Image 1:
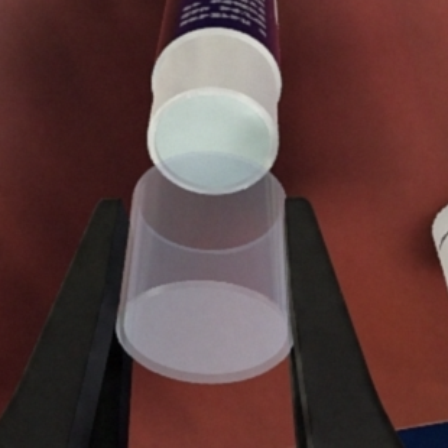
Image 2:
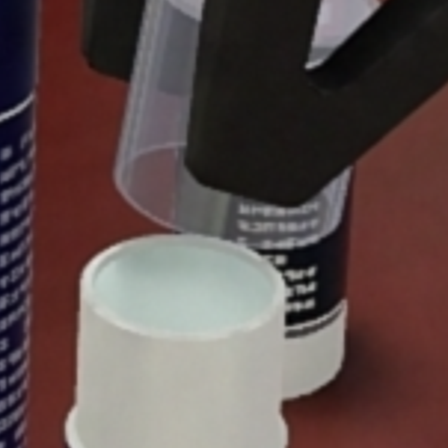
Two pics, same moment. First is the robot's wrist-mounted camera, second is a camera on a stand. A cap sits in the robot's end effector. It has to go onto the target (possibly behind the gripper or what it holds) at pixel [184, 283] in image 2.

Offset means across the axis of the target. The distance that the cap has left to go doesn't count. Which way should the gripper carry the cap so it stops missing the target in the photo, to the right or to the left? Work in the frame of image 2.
It should carry it to the left.
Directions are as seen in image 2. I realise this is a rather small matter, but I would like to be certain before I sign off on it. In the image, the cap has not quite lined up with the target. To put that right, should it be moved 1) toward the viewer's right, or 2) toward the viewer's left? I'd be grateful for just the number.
2
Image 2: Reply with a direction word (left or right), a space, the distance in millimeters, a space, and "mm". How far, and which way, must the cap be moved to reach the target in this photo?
left 4 mm
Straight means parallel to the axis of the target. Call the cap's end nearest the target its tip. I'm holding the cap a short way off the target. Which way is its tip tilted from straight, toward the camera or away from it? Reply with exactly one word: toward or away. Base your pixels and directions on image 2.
toward
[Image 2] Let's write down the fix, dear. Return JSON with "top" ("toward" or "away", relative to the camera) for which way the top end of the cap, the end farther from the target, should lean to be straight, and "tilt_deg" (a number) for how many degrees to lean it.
{"top": "toward", "tilt_deg": 4}
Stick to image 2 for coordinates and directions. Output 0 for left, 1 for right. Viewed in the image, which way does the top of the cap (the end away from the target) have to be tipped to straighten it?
0
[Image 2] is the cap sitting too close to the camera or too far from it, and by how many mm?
too far from the camera, 2 mm
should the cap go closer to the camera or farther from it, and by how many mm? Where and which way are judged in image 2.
closer to the camera, 2 mm
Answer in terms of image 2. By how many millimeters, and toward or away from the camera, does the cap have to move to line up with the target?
2 mm toward the camera.
